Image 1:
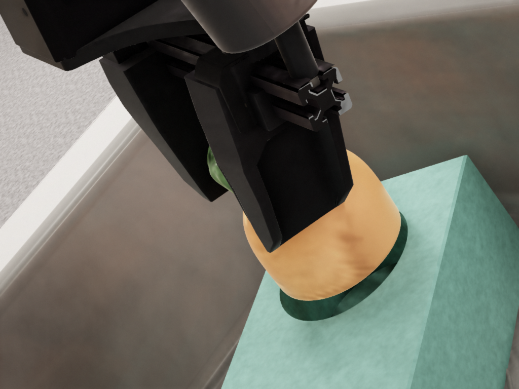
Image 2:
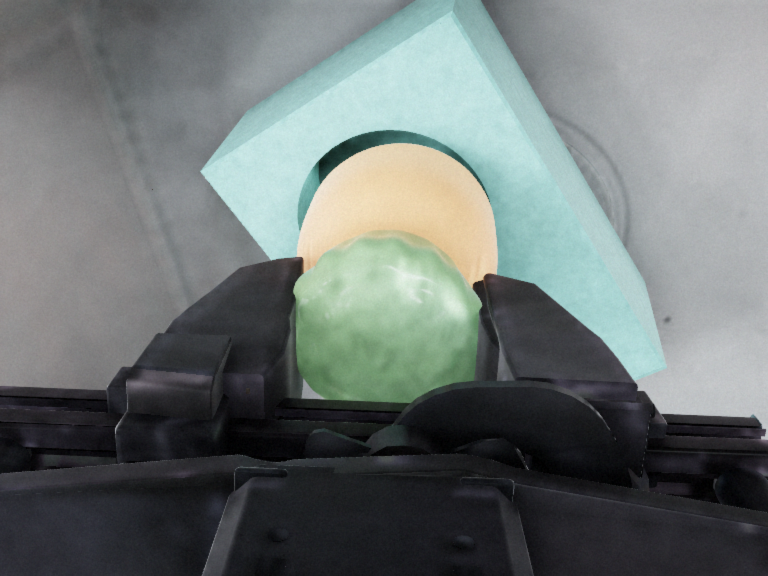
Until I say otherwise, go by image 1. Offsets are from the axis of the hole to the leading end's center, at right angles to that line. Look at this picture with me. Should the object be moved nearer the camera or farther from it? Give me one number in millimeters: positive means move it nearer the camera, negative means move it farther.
-1.6 mm
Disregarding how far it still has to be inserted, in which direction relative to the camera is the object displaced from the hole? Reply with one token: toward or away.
toward
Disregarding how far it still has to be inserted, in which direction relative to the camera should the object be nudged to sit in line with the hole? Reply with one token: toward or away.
away
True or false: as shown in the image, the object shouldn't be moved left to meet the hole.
False
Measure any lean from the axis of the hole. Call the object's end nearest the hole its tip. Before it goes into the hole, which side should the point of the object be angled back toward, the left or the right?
It should be angled back toward the right.
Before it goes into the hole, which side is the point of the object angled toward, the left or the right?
It's angled toward the left.
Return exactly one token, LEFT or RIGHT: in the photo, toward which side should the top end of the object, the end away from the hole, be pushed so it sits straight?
LEFT
